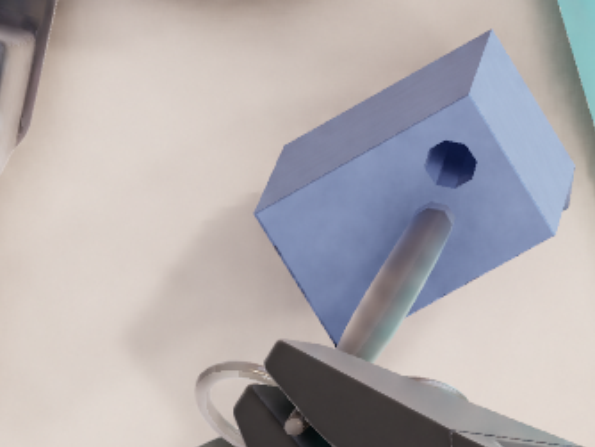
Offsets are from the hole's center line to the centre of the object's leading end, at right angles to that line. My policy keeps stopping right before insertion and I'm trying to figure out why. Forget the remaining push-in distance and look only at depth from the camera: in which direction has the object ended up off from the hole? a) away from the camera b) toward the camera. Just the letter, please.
a
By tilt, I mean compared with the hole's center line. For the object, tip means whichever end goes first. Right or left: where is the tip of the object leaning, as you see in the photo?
right
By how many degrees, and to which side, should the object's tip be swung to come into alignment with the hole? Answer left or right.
3.8 degrees, left
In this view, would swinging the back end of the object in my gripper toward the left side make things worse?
Yes
